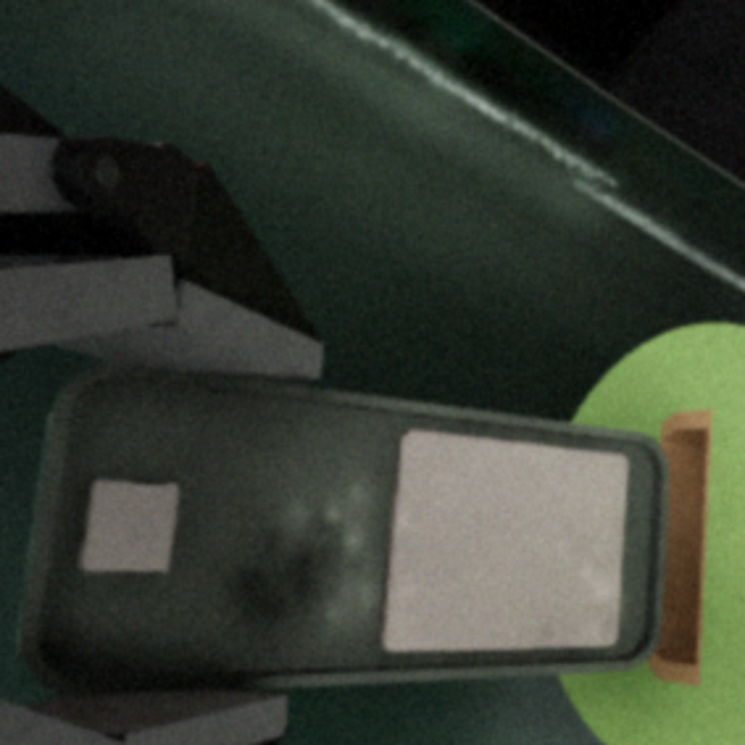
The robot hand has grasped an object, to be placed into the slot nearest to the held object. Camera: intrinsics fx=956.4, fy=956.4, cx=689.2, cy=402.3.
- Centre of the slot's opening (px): (679, 543)
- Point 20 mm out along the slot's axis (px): (614, 538)
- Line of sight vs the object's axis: 54°
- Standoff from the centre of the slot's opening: 3.9 mm
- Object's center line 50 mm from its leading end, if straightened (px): (461, 536)
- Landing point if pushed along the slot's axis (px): (662, 551)
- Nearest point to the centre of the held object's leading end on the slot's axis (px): (667, 542)
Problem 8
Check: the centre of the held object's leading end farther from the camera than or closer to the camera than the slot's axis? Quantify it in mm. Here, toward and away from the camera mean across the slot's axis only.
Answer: Farther, 5.0 mm
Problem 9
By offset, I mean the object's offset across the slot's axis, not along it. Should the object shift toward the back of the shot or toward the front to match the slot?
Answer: Toward the front
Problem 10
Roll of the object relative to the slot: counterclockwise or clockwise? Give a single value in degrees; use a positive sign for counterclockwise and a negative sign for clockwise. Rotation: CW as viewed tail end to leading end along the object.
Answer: -1
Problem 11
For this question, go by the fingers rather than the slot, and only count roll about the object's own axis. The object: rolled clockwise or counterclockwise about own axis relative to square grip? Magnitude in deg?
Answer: Clockwise, 1°
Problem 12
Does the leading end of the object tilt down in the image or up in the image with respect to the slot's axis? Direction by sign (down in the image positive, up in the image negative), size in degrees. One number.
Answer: -1
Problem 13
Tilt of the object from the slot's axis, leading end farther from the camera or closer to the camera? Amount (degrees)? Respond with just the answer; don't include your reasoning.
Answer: Closer, 10°
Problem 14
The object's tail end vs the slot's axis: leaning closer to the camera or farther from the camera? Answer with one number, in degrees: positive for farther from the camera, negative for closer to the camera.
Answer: +10
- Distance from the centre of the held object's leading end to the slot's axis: 5.4 mm
